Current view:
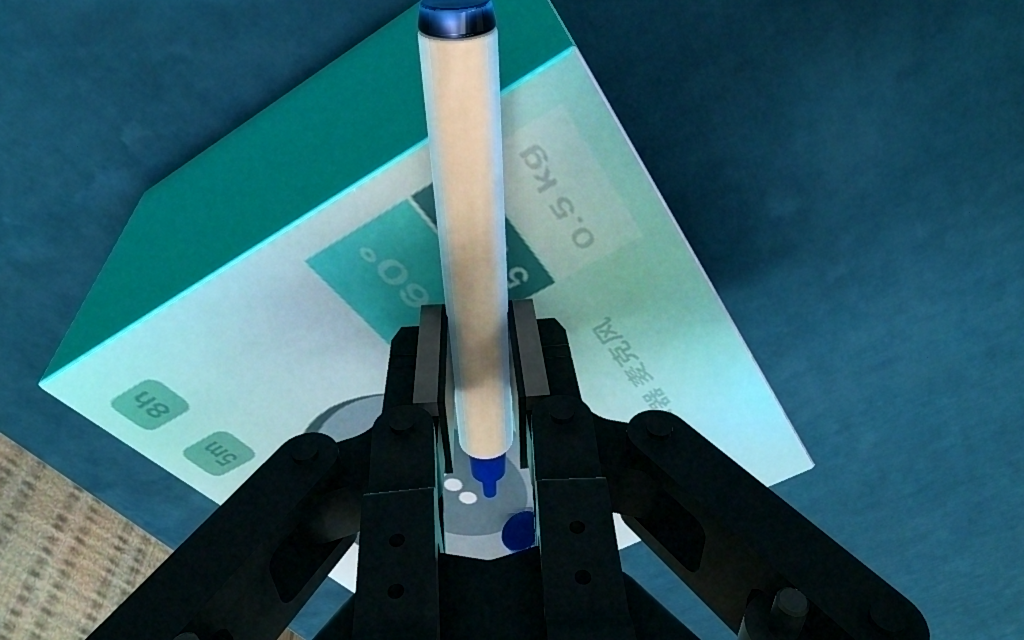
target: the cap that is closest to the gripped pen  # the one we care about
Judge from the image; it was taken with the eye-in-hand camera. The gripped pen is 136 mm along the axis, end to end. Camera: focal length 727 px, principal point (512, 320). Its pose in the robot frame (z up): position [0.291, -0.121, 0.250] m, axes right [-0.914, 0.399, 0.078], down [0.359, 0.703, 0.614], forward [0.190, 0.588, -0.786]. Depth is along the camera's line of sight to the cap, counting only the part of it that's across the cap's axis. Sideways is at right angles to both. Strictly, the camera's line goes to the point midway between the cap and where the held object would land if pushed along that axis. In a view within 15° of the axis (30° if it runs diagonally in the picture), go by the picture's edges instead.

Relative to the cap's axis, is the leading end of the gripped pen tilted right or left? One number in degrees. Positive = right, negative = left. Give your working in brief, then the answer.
Leading end at (490, 492)
50 mm back along its center line: (480, 362)
If it were straight, that would be at (407, 381)
The difference has a component of 69.6 px right
At about 3.98 px/mm, that's 69.6 / 3.98 = 17.5 mm
Its rear end leans asin(17.5 / 50) = 20° that way, so its leading end points left
Final answer: -20
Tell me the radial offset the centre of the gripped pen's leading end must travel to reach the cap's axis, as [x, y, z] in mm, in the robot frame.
[0.0, 0.0, -2.0]
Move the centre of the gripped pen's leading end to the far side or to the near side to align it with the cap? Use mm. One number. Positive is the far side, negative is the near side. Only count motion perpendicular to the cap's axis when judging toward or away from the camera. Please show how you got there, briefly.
Leading end at (490, 492), cap at (521, 530)
Gap along the axis ≈ 24.3 mm
Pushed straight in, it lands at (522, 536)
Its miss has a component of 4.6 px to the near side
Scale that way ≈ 2.52 px/mm
Offset = 4.6 / 2.52 = 1.8 mm
Final answer: 1.8
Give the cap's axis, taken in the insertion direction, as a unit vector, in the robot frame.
[0.00, 1.00, 0.00]
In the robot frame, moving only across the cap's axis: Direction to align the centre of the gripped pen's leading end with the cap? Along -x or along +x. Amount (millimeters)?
0.0 mm
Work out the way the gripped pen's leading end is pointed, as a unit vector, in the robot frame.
[0.38, 0.93, 0.02]
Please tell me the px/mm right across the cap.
3.2
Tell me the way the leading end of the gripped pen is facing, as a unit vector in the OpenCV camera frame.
[0.03, 0.80, 0.60]
